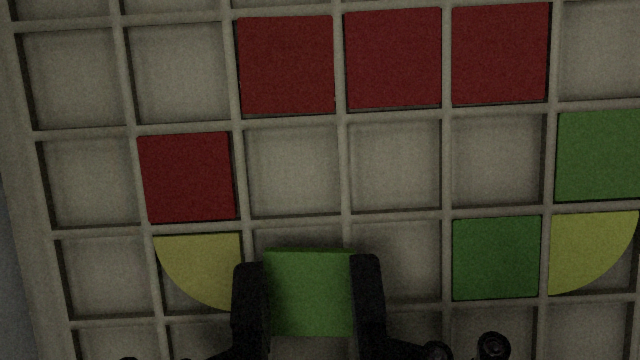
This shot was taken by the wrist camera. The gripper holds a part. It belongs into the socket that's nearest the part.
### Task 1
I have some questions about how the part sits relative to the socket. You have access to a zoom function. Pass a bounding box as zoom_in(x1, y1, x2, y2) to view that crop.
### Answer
zoom_in(220, 160, 420, 360)
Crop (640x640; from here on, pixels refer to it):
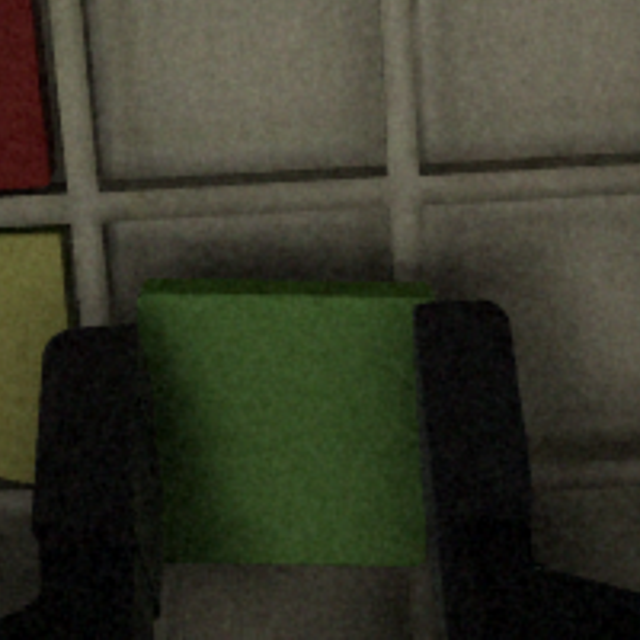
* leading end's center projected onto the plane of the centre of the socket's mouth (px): (286, 380)
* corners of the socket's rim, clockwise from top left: (99, 221), (391, 205), (404, 472), (124, 486)

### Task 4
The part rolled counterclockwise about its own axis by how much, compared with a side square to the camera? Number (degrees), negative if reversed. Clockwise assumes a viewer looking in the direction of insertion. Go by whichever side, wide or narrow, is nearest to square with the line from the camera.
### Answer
0
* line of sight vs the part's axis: 26°

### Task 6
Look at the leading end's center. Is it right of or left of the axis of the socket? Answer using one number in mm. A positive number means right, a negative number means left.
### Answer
3

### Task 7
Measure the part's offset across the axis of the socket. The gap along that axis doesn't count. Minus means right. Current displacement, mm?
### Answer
-3 mm
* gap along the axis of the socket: 7 mm

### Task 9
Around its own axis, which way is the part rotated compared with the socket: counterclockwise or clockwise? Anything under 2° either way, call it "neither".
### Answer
clockwise

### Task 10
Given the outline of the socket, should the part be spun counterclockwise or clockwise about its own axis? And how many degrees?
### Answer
counterclockwise, 5°
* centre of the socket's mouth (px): (255, 349)
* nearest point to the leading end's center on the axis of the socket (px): (252, 382)
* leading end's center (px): (284, 415)

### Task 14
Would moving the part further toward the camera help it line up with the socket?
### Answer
Yes
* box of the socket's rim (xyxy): [99, 205, 404, 486]

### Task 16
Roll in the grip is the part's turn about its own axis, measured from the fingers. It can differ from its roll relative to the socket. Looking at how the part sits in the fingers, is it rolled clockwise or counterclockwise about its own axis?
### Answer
clockwise
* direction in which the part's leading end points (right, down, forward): [-0.01, -0.24, 0.97]
